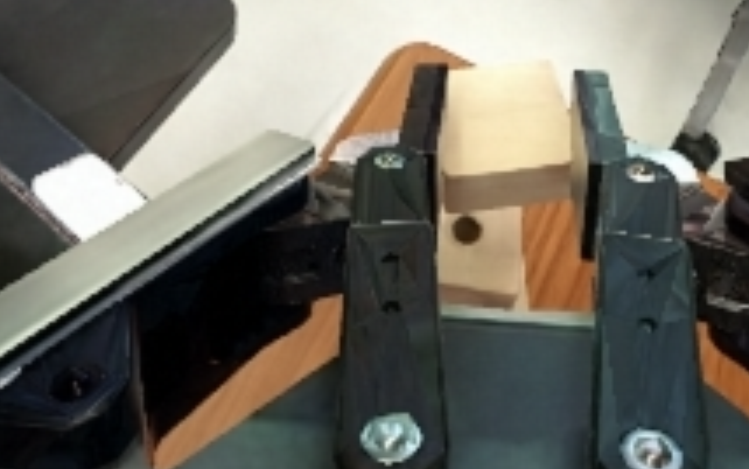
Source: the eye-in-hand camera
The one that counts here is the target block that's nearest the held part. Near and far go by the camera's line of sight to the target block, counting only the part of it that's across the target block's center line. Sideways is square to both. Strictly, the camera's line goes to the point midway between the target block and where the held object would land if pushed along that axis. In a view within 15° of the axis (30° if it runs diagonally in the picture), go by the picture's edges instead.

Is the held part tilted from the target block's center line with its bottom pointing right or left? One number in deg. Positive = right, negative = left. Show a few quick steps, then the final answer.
Bottom at (498, 153)
10 mm back along its center line: (499, 126)
If it were straight, that would be at (508, 130)
The difference has a component of 9.1 px left
At about 4.59 px/mm, that's 9.1 / 4.59 = 2.0 mm
Its tail end leans asin(2.0 / 10) = 12° that way, so its bottom points right
Answer: 12
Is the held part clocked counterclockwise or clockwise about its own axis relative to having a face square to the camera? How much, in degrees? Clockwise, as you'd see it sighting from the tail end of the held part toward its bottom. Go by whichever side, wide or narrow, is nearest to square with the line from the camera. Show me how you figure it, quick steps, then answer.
Across its bottom, its midline runs from (433, 162) to (561, 145)
Square to the camera, that would run from (433, 149) to (563, 158)
So it's rolled about 14° counterclockwise
Answer: counterclockwise, 14 degrees
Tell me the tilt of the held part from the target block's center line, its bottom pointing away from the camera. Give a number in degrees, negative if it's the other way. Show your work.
Bottom at (498, 153)
10 mm back along its center line: (499, 126)
If it were straight, that would be at (508, 130)
The difference has a component of 0.0 px away from the camera
At about 3.7 px/mm, that's 0.0 / 3.7 = 0.0 mm
Its tail end leans asin(0.0 / 10) = 0° that way
Answer: 0
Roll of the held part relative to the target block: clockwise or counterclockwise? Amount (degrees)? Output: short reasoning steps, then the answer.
Across its bottom, its midline runs from (433, 162) to (561, 145)
Matched to the target block, that would run from (433, 150) to (563, 157)
So it's rolled about 12° counterclockwise
Answer: counterclockwise, 12 degrees
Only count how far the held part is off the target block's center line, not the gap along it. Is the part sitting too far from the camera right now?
Yes
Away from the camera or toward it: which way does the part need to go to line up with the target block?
toward
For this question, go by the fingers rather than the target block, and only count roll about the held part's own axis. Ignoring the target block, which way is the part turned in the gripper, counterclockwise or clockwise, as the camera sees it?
It's turned counterclockwise in the gripper.
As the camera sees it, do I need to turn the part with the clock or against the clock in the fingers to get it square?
with
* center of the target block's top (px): (467, 229)
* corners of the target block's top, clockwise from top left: (416, 168), (523, 185), (522, 295), (404, 277)
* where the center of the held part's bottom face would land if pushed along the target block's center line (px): (468, 224)
